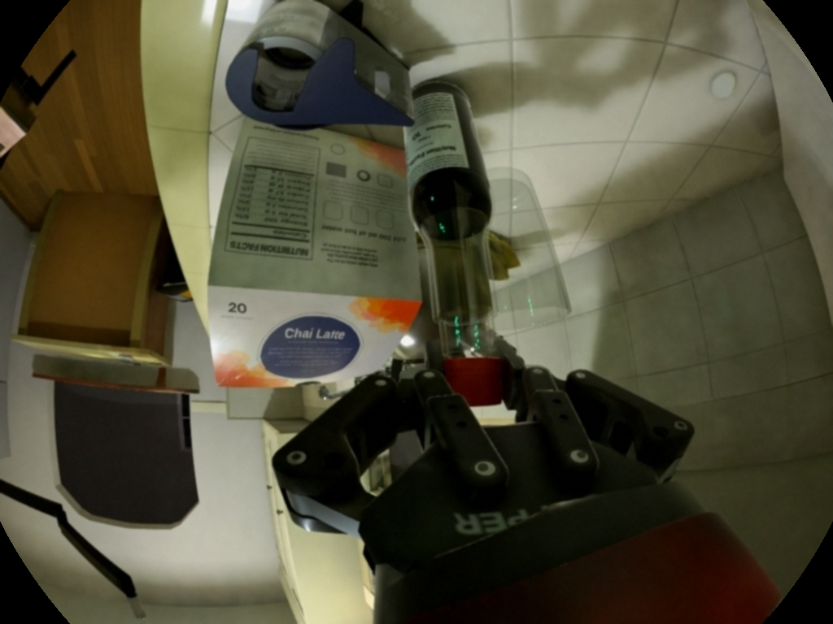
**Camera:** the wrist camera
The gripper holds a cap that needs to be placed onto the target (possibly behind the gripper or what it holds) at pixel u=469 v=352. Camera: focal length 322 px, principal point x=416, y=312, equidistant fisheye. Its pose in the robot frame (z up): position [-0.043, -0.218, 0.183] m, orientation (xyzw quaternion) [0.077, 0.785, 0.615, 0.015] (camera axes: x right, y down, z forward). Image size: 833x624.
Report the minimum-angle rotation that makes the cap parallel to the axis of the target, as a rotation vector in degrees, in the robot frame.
[0, -4, 0]
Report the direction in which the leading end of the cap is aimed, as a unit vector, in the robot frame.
[-0.07, 0.00, -1.00]
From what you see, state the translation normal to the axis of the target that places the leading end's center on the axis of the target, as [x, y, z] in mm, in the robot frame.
[0.1, -10.0, 0.0]
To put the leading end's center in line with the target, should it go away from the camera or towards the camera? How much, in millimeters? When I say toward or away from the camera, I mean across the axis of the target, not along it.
Hard to tell from this view: probably between 13.0 mm towards and 6.0 mm away. I'd look again from closer, or from another side.
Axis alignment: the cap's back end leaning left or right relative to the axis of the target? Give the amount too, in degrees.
4° left
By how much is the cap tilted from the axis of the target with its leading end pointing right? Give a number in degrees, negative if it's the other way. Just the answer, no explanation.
4
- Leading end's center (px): x=469, y=360
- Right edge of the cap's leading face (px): x=501, y=358
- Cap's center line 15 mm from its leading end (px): x=470, y=390
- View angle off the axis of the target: 84°
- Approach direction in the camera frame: [-0.07, -0.97, 0.24]
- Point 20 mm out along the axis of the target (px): x=473, y=395
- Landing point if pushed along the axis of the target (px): x=469, y=355
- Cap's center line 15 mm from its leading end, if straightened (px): x=472, y=390
